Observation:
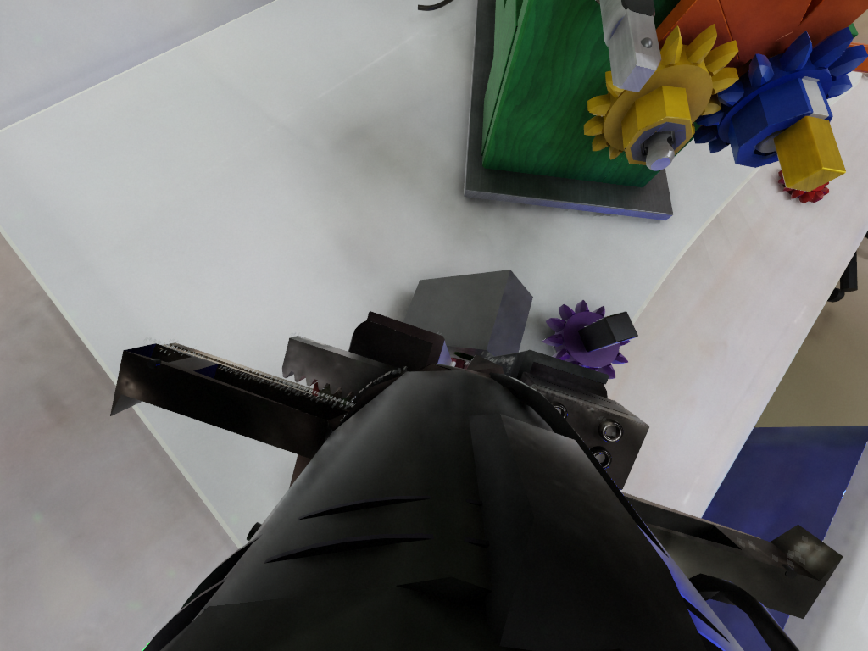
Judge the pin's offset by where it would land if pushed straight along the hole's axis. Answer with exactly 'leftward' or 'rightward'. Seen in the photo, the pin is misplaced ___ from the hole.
leftward
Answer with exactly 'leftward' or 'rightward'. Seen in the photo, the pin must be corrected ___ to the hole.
rightward
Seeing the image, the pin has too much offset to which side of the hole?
The left
